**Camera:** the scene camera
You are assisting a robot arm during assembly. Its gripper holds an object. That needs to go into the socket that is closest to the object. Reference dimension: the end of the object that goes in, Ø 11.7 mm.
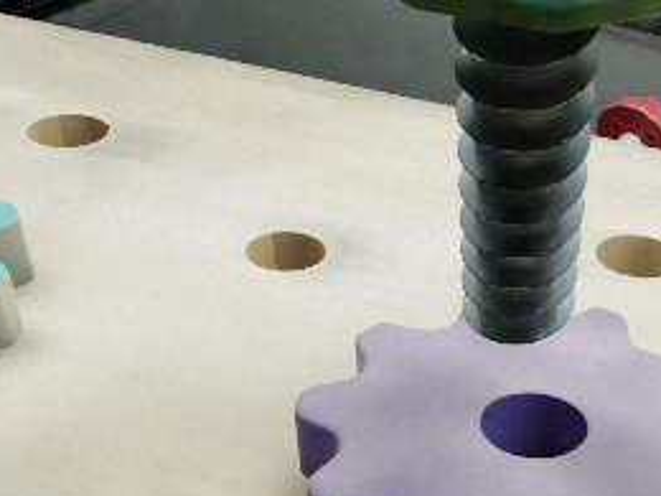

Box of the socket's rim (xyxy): [480, 391, 587, 457]

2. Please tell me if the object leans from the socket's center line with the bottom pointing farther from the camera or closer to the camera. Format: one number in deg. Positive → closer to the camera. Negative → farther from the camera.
-17
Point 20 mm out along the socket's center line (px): [547, 260]

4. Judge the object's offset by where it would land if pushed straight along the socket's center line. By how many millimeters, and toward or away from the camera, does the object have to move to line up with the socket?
2 mm toward the camera.

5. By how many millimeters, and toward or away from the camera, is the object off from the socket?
2 mm away from the camera.
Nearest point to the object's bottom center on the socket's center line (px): [541, 328]
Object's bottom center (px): [512, 313]
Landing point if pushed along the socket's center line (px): [507, 408]
